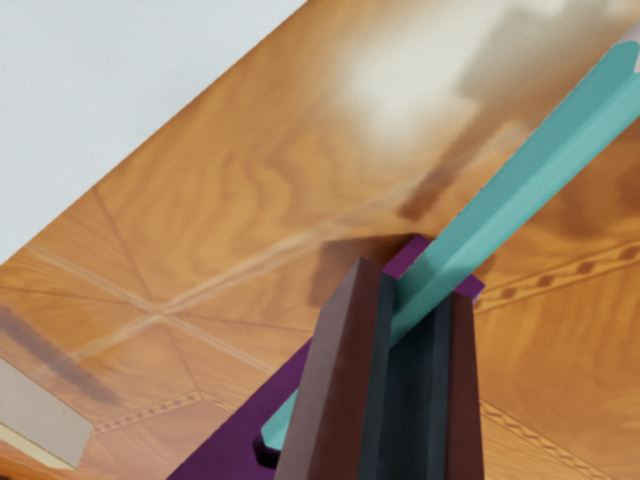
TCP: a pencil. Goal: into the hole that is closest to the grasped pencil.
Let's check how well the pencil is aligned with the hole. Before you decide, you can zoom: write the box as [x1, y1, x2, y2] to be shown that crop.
[240, 380, 340, 480]
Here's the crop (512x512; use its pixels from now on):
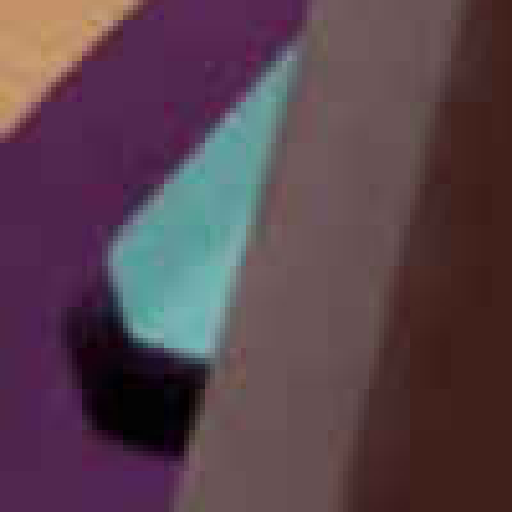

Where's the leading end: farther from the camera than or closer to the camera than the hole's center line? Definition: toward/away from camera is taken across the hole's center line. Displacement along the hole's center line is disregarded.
Closer

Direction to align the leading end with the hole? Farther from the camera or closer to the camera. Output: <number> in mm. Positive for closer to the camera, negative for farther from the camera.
-3

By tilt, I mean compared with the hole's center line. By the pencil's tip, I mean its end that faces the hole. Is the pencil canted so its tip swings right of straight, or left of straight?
Left

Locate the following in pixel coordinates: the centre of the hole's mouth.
(176, 349)

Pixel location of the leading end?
(183, 279)

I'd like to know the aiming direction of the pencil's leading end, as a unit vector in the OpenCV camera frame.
[-0.36, 0.53, 0.77]

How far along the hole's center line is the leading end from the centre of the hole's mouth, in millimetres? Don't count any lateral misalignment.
20 mm

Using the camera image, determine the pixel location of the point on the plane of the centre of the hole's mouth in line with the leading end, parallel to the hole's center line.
(153, 392)

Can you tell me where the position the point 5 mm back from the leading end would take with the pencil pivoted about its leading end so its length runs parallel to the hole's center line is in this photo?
(192, 248)
